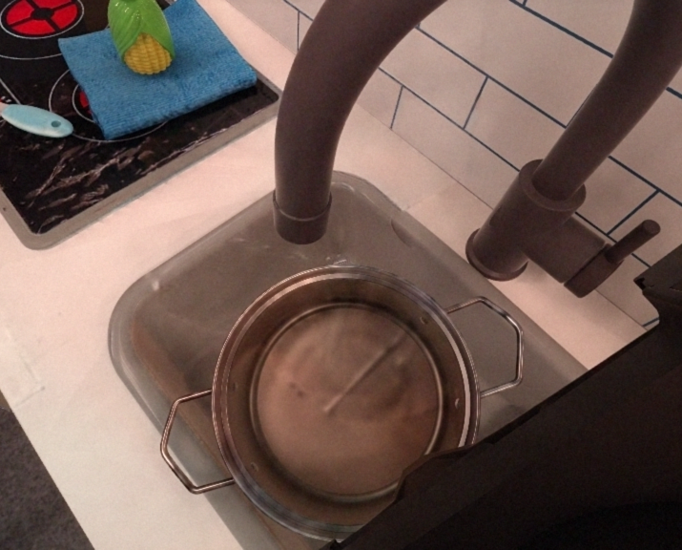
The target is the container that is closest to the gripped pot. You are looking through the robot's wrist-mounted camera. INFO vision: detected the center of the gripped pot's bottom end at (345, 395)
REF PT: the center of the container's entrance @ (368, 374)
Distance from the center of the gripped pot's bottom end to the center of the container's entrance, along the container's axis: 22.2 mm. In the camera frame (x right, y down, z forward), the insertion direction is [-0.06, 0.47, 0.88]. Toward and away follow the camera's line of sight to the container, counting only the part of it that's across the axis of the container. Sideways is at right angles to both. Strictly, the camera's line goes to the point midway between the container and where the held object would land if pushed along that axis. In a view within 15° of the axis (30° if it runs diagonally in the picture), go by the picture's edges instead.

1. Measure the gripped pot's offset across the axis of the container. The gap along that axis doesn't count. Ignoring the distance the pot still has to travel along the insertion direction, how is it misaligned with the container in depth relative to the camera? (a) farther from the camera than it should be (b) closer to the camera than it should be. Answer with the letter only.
b

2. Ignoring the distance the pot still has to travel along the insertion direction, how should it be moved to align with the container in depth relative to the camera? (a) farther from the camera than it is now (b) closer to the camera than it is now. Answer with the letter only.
a

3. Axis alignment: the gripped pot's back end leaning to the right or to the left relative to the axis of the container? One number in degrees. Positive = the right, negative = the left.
-3

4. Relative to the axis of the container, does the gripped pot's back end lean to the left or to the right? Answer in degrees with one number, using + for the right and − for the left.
-3

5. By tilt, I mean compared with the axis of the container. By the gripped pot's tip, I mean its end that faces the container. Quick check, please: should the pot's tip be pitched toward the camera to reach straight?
Yes

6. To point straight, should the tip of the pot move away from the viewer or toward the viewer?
toward

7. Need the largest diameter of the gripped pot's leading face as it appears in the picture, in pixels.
202

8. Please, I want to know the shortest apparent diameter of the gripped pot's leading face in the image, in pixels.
194

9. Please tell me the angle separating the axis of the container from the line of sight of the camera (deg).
18

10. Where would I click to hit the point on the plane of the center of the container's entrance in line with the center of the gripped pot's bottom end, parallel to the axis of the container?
(340, 406)
